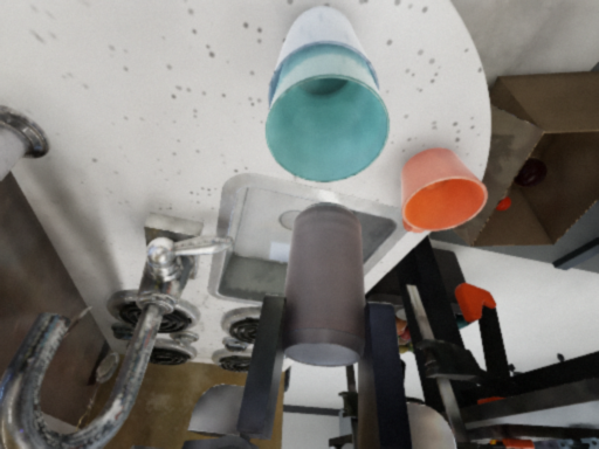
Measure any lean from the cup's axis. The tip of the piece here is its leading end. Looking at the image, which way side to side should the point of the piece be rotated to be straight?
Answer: Left
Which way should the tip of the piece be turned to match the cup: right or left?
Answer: Left
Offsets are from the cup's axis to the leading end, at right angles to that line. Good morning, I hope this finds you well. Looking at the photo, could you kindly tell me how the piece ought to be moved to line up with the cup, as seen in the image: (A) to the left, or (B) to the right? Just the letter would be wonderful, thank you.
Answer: B
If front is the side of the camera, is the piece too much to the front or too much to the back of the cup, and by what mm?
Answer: Too much to the back, 27 mm.
